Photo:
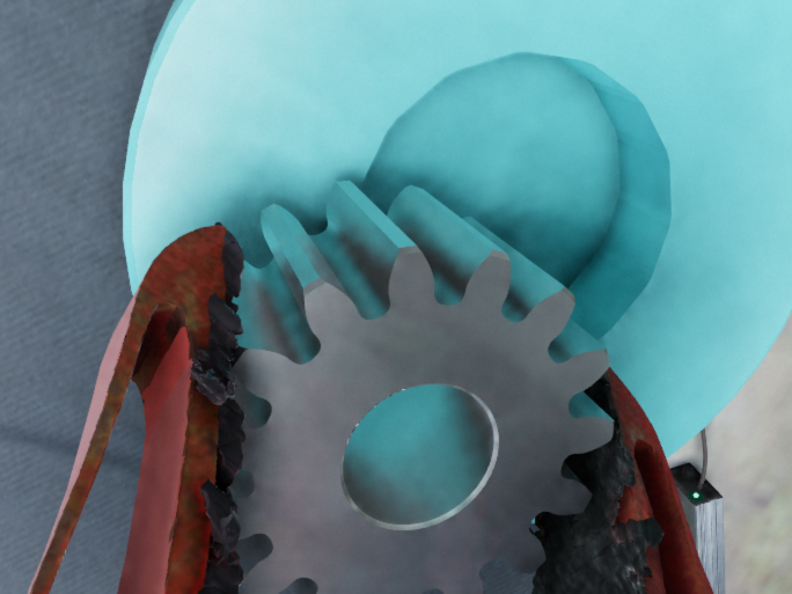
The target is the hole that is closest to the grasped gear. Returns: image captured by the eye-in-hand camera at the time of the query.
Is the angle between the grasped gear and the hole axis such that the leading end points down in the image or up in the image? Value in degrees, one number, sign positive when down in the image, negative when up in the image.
1
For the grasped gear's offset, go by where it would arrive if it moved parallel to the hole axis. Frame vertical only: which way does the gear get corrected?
Toward the top
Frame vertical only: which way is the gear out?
Toward the bottom
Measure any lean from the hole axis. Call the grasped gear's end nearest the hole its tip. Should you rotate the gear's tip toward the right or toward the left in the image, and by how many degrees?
Toward the right, 4°
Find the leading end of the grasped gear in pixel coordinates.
(356, 349)
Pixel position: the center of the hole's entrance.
(521, 225)
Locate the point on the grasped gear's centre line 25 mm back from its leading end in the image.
(420, 456)
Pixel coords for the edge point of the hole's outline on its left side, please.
(353, 240)
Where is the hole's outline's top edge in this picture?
(527, 51)
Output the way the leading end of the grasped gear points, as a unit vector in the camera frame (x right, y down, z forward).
[-0.34, -0.32, 0.89]
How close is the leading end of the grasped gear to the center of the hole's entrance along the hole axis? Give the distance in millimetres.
6.4 mm
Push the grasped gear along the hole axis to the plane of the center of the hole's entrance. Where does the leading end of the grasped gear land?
(347, 327)
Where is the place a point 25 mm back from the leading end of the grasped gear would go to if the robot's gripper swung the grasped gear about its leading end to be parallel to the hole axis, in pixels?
(405, 464)
